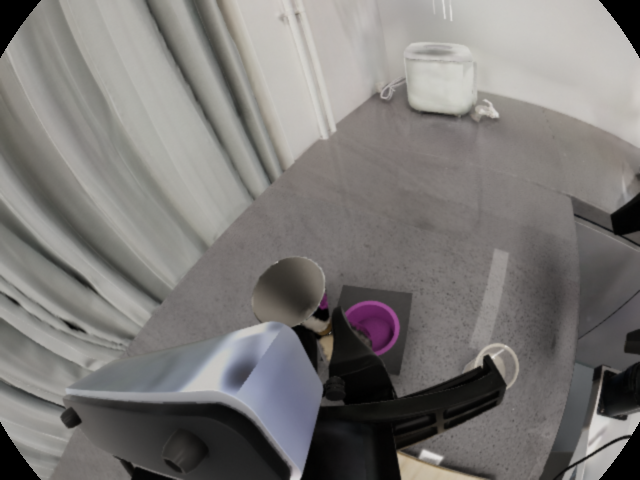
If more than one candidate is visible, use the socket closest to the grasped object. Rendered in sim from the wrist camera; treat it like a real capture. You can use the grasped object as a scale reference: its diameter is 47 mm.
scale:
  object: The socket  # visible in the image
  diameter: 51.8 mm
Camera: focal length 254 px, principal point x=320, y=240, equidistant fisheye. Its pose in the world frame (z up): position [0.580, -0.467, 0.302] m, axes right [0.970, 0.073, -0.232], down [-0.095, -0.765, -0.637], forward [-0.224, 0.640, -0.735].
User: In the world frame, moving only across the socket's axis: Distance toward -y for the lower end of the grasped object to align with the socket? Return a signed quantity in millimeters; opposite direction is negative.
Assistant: -25.6
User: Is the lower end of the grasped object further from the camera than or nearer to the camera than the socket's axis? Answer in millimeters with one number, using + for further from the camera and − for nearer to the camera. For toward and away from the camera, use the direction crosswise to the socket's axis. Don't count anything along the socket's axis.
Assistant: -18.8
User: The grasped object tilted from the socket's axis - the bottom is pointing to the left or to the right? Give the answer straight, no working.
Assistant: Right
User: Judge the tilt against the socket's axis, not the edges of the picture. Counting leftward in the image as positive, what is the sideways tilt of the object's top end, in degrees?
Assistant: 7°
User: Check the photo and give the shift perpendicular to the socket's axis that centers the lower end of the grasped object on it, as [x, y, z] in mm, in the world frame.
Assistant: [18.8, 25.6, 0.0]
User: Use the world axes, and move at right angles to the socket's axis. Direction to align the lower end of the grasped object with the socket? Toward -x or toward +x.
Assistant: +x
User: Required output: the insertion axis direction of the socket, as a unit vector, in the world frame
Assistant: [0.00, 0.00, -1.00]
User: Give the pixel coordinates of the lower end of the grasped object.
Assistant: x=345, y=346
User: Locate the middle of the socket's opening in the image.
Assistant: x=368, y=327
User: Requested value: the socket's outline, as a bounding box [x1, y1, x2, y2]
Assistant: [343, 304, 394, 352]
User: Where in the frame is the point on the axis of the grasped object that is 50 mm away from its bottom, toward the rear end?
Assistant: x=327, y=329
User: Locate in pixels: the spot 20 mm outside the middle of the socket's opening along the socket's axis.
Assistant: x=367, y=320
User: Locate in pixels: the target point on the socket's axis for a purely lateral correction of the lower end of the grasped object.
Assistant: x=367, y=318
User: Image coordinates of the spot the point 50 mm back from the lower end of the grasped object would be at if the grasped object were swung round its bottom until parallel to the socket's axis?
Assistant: x=335, y=326
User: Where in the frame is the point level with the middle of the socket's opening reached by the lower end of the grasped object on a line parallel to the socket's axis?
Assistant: x=349, y=353
